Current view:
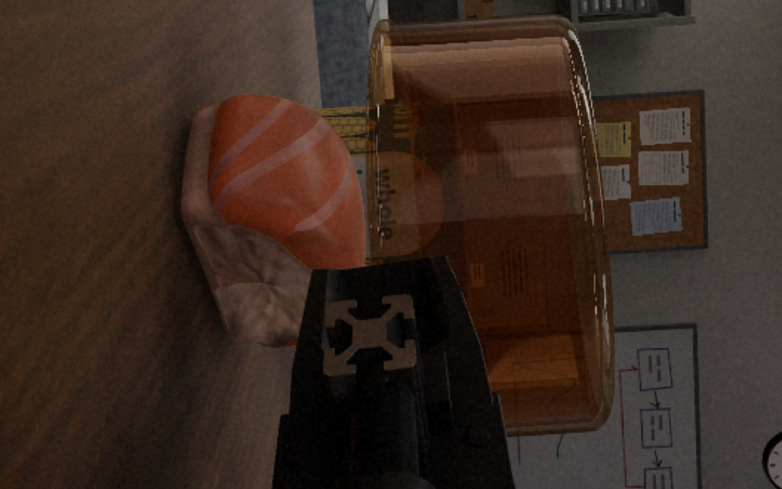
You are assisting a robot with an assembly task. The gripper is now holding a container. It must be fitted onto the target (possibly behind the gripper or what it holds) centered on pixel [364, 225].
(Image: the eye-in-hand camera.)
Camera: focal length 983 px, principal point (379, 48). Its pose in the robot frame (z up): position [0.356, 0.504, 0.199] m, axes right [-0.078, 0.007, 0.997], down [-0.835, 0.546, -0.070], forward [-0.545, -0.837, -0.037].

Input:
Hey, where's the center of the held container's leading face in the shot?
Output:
(397, 225)

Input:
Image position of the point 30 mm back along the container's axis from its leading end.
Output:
(545, 216)

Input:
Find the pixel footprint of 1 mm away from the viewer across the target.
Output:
0.3

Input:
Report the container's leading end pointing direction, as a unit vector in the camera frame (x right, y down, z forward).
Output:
[-0.99, 0.08, 0.12]

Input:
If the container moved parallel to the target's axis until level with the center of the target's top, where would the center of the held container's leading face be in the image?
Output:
(364, 227)

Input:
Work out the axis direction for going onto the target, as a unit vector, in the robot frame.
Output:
[0.00, 0.00, -1.00]

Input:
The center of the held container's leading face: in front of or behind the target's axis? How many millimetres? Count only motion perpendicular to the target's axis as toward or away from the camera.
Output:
Unclear from this view: probably between 1.0 mm in front and 19.0 mm behind. A closer look or another angle would help.

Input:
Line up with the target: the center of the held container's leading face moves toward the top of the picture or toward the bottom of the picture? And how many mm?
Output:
Up, 0.4 mm

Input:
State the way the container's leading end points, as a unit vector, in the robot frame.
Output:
[-0.06, -0.07, -1.00]

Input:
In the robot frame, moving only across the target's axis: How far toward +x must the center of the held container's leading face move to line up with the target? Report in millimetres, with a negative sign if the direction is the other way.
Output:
1.8

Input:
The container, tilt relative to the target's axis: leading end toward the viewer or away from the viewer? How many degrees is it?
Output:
Away, 5°

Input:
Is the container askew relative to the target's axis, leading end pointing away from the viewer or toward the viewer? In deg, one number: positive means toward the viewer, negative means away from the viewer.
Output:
-5

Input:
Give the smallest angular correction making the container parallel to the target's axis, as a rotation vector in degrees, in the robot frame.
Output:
[4, -3, 0]
